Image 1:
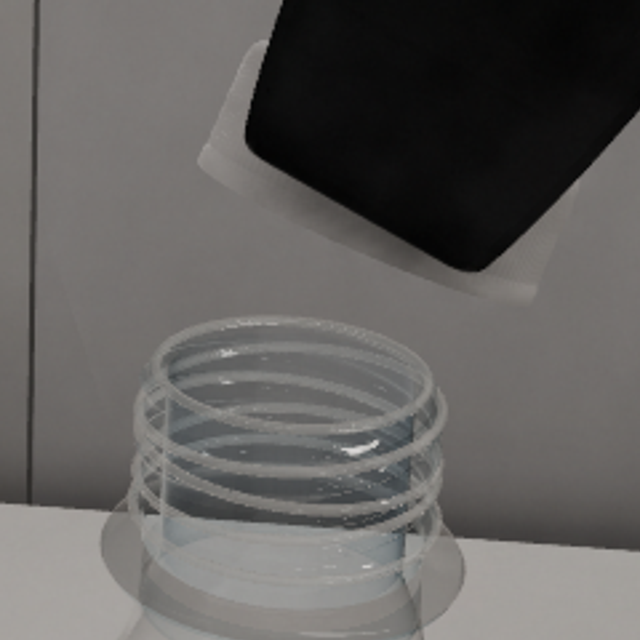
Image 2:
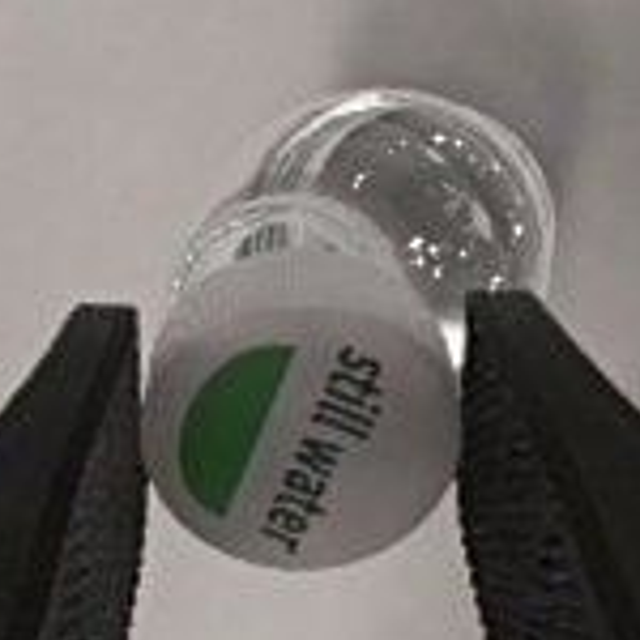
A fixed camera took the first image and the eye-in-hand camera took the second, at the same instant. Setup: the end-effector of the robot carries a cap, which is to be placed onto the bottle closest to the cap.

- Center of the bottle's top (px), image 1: (291, 367)
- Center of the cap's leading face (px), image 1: (361, 230)

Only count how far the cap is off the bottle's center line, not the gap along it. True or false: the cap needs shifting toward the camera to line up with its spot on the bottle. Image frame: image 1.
True

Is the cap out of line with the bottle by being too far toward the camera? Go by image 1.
No
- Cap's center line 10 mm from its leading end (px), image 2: (301, 438)
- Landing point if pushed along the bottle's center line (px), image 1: (353, 346)
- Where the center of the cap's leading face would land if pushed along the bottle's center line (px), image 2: (321, 368)
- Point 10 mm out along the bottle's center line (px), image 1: (297, 259)
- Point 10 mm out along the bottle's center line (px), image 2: (248, 332)
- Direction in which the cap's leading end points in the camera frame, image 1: [-0.38, 0.92, 0.12]

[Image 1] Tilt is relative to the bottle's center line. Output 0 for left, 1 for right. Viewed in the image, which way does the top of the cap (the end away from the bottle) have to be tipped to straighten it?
0

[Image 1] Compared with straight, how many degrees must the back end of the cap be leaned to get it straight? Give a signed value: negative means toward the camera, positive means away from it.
-12°

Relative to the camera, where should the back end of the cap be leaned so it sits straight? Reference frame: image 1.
Toward the camera
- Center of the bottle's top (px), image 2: (270, 319)
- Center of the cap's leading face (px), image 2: (300, 386)
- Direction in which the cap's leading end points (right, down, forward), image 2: [0.02, -0.31, 0.95]
